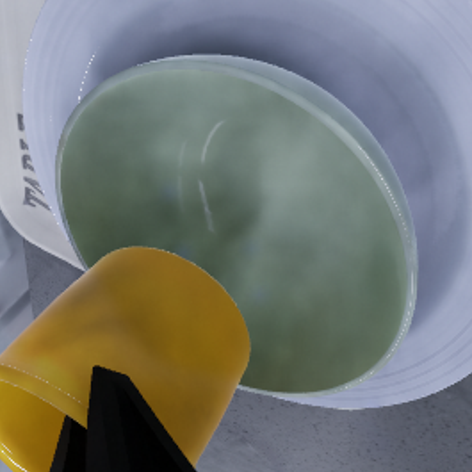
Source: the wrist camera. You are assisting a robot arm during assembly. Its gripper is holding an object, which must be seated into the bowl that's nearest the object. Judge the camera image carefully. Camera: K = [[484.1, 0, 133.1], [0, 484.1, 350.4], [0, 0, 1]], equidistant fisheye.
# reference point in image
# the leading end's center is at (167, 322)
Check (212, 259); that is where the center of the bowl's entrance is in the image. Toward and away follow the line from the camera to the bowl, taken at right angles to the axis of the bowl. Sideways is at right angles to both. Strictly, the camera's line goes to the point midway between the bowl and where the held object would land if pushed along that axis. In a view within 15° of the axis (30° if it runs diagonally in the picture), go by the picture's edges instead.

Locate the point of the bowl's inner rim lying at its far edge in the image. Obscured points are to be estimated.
(149, 337)
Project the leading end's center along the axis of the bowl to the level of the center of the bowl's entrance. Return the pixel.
(182, 302)
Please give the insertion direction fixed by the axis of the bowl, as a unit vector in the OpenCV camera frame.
[0.56, -0.68, 0.48]
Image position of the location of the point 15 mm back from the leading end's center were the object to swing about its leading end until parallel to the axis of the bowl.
(145, 349)
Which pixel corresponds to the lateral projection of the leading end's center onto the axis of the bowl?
(195, 279)
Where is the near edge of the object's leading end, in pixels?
(208, 270)
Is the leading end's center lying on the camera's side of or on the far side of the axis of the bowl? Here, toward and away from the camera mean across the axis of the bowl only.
far side
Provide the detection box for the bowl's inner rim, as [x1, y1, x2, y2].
[60, 69, 406, 393]
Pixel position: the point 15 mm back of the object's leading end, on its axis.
(147, 348)
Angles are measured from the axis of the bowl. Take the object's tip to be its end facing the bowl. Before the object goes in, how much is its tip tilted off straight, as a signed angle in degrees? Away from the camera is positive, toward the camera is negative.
+6°
